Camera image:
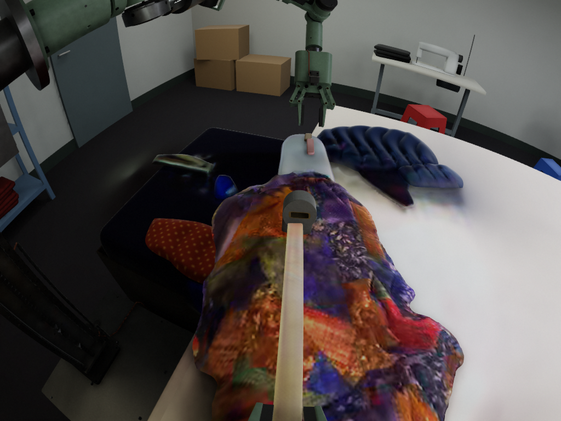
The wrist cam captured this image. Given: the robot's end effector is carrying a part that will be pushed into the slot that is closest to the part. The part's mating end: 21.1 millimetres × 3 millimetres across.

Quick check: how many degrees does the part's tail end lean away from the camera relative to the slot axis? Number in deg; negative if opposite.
1
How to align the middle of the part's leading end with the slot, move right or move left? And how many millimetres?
6.0 mm right
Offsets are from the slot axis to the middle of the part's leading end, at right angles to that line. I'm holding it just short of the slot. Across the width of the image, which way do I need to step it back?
To the right.
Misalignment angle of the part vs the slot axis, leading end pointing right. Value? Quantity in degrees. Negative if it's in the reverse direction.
1
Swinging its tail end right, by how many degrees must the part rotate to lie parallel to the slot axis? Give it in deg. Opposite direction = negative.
1
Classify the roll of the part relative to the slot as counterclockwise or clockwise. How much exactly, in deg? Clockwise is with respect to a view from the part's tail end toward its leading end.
3° counterclockwise
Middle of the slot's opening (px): (299,215)
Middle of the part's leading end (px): (295,223)
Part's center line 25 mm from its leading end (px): (295,233)
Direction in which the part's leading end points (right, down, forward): [0.06, -0.49, 0.87]
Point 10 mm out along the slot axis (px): (299,218)
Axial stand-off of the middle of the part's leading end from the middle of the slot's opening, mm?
Unclear at this size: probably 0 to 33 mm. A closer look would settle it.
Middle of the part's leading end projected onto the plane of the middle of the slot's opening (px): (295,216)
